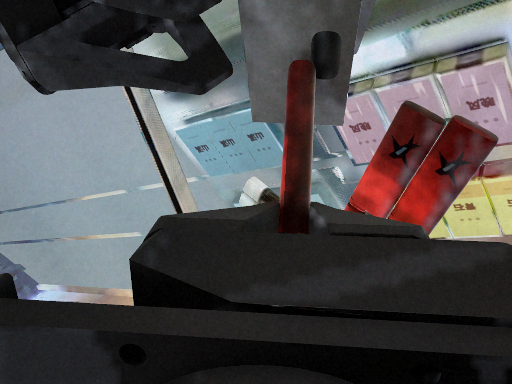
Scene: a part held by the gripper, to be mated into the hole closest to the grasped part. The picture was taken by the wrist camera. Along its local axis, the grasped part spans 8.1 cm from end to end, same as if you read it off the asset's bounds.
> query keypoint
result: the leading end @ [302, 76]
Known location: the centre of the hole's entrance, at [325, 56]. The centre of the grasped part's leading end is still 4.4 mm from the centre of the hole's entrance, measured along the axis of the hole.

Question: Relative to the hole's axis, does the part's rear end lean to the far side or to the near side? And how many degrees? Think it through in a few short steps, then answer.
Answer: If it were straight, the part would be seen about 46° from end-on
It's seen about 56° from end-on
Its rear end leans 56 - 46 = 10° to the far side, so its leading end points to the near side
=> far side, 10 deg
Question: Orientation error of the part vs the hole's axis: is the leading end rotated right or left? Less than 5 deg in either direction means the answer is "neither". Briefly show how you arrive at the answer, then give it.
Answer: Leading end at [302, 76]
50 mm back along its center line: [295, 200]
If it were straight, that would be at [293, 190]
The difference has a component of 2.5 px right
At about 2.99 px/mm, that's 2.5 / 2.99 = 0.8 mm
Its rear end leans asin(0.8 / 50) = 1° that way, so its leading end points left
=> neither
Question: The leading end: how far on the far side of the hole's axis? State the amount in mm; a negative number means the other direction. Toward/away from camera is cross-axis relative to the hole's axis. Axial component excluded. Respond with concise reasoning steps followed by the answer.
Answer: Leading end at [302, 76], hole at [325, 56]
Gap along the axis ≈ 4.4 mm
Pushed straight in, it lands at [302, 67]
Its miss has a component of 11.8 px to the far side
Scale that way ≈ 1.95 px/mm
Offset = 11.8 / 1.95 = 6.1 mm
=> 6.1
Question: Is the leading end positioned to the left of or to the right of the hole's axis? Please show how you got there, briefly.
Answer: Leading end at [302, 76], hole at [325, 56]
Gap along the axis ≈ 4.4 mm
Pushed straight in, it lands at [302, 67]
Its miss has a component of 22.0 px left
Scale that way ≈ 2.66 px/mm
Offset = 22.0 / 2.66 = 8.3 mm
=> left
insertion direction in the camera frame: [0.11, -0.87, 0.49]
